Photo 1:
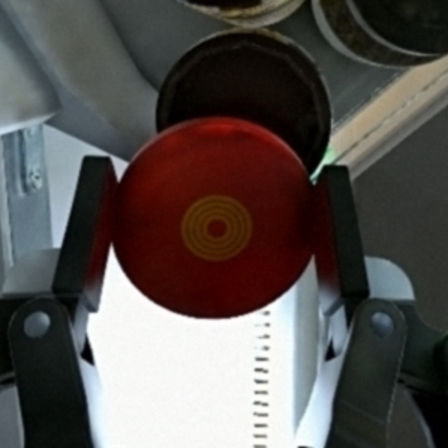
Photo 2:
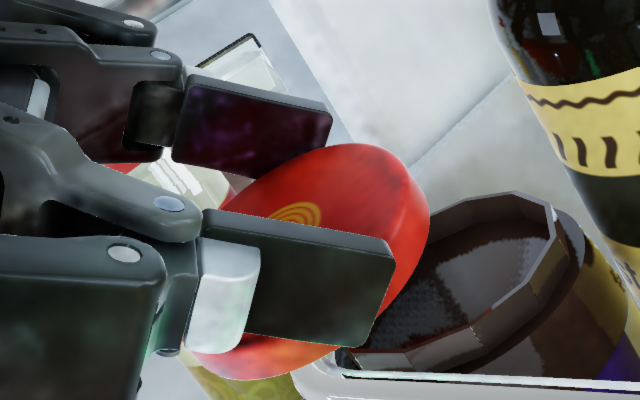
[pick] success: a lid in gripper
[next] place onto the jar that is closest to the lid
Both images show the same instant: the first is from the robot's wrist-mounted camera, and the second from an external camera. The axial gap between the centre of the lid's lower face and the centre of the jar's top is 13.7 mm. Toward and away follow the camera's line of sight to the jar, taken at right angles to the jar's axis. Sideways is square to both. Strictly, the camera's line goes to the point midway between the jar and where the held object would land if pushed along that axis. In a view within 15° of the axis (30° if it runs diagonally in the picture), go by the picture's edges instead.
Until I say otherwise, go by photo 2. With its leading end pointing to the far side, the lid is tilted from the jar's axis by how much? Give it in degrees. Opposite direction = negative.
9.7
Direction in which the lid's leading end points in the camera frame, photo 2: [0.51, 0.71, 0.49]
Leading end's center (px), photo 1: (216, 213)
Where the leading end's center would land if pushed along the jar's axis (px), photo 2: (335, 313)

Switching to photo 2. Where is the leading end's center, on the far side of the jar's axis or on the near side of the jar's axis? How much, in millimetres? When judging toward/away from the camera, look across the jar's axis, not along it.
Far side, 7.4 mm

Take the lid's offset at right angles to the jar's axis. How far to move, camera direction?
7.4 mm toward the camera.
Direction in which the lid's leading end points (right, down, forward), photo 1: [-0.08, -0.21, 0.97]
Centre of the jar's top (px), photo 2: (438, 266)
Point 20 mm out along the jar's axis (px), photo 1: (232, 137)
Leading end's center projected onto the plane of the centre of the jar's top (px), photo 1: (222, 199)

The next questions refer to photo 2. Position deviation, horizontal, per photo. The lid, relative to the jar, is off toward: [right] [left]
Left
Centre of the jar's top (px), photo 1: (239, 126)
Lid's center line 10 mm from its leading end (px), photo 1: (216, 227)
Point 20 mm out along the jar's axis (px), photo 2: (396, 195)
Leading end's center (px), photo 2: (305, 268)

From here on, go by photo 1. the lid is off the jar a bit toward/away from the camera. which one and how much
away, 26.2 mm

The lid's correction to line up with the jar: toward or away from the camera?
Toward
